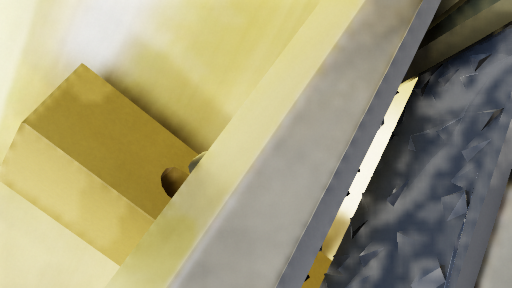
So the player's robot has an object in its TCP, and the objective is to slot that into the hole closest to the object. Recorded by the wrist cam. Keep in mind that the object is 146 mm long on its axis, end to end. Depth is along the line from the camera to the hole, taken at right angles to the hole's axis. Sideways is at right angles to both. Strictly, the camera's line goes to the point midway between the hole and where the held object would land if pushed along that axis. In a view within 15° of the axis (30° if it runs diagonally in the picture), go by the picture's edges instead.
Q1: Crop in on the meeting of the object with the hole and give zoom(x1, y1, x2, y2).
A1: zoom(110, 120, 240, 250)
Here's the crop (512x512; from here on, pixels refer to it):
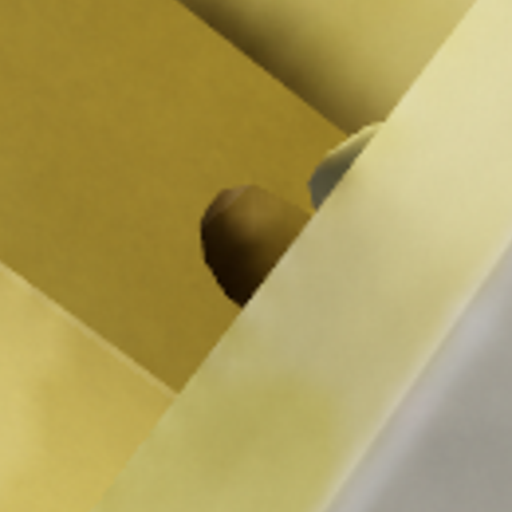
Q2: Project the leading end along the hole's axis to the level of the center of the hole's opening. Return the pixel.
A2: [285, 319]
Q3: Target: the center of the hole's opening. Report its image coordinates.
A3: [295, 274]
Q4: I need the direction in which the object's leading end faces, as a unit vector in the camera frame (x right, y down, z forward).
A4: [-0.52, 0.39, 0.76]
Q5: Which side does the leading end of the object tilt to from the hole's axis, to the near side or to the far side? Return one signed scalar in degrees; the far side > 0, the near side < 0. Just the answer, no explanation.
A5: 1.1
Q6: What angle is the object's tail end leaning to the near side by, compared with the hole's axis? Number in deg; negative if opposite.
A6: 1.1
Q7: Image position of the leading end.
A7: [391, 241]
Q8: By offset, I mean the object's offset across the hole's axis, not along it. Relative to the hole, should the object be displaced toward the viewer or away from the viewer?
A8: Away from the viewer
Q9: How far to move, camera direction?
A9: 2.7 mm away from the camera.
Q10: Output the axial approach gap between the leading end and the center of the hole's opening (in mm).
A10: 14.9
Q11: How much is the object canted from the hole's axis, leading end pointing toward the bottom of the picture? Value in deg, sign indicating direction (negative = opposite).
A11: -0.3
